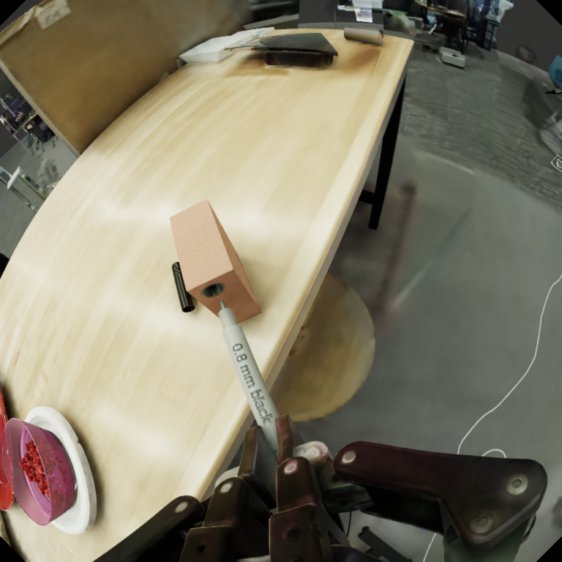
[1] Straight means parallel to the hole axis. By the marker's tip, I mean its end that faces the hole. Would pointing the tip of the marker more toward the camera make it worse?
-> No

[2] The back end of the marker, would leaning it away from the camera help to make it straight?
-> Yes

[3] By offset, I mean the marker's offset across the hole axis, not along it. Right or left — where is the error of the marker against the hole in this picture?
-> Right

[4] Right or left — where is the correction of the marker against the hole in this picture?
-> Left

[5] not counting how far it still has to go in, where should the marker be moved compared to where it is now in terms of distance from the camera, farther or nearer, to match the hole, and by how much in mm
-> nearer, 9.4 mm

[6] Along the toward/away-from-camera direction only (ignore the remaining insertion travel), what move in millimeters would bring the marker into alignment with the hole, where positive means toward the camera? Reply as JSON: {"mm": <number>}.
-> {"mm": 9.4}
